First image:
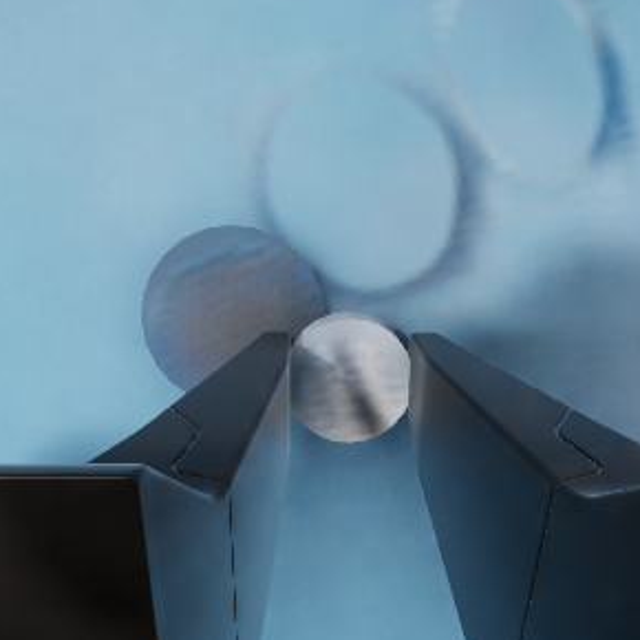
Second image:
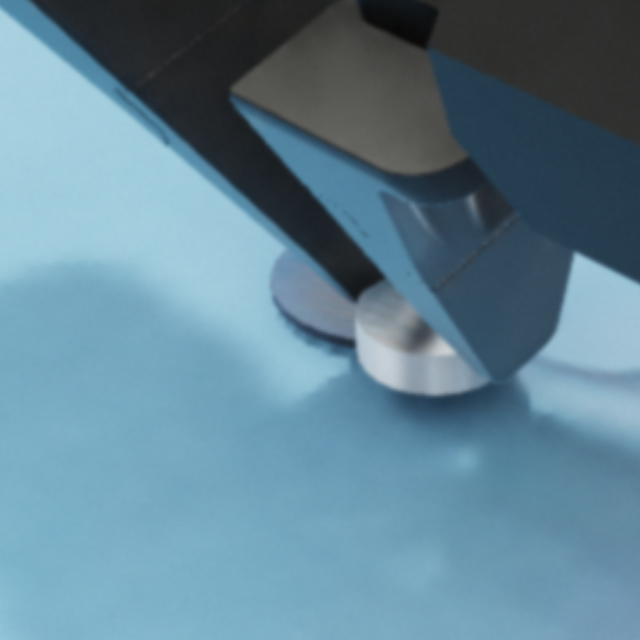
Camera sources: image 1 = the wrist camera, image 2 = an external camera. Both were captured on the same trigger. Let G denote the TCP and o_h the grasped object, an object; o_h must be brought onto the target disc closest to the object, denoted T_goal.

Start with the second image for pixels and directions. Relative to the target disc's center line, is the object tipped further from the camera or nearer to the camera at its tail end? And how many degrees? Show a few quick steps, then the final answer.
If it were straight, the object would be seen about 56° from end-on
It's seen about 54° from end-on
Its tail end leans 56 - 54 = 2° nearer to the camera, so its leading end points further from the camera
So: Nearer, 2 degrees

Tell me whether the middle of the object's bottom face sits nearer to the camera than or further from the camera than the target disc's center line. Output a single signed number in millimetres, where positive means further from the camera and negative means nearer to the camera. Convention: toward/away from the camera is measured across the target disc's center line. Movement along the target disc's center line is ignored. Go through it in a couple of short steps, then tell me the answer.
Leading end at (437, 347), target disc at (384, 277)
Gap along the axis ≈ 2.1 mm
Pushed straight on, it lands at (436, 361)
Its miss has a component of 83.1 px nearer to the camera
Scale that way ≈ 4.3 px/mm
Offset = 83.1 / 4.3 = 19.3 mm
So: -19.3

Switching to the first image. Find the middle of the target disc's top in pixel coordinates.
(233, 317)

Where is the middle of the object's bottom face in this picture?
(346, 372)

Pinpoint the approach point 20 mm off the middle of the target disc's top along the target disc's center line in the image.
(222, 337)

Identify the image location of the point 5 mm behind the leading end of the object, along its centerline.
(349, 380)

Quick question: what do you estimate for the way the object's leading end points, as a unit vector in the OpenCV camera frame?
[-0.02, -0.23, 0.97]

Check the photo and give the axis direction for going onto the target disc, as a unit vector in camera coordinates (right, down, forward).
[-0.03, -0.18, 0.98]

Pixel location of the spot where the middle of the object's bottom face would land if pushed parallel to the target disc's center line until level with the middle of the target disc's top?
(345, 369)

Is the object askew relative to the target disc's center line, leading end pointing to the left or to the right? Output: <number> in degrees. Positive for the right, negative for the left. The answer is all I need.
+1
